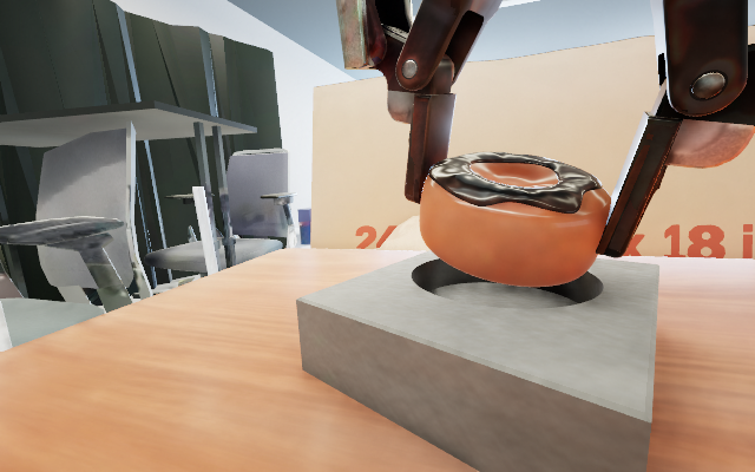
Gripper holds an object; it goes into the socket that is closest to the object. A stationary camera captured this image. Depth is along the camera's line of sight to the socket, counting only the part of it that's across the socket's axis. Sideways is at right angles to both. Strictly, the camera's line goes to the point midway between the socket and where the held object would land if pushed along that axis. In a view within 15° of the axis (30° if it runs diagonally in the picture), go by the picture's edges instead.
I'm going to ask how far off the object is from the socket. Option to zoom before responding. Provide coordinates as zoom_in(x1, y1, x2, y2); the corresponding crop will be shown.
zoom_in(420, 130, 740, 450)
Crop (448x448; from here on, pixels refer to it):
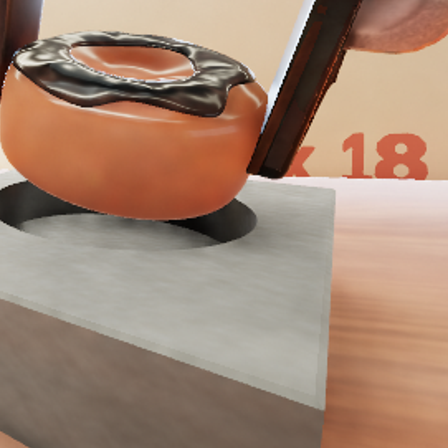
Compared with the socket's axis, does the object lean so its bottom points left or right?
left
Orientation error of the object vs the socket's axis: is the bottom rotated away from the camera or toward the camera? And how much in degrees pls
away, 17 deg
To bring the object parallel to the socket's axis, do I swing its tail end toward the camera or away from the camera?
away
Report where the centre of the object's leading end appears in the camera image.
(110, 154)
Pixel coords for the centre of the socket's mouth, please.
(109, 202)
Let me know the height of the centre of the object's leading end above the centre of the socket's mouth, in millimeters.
13.1 mm
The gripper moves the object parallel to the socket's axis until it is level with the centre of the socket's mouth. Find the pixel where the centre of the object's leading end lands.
(110, 202)
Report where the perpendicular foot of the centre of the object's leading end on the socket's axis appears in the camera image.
(110, 154)
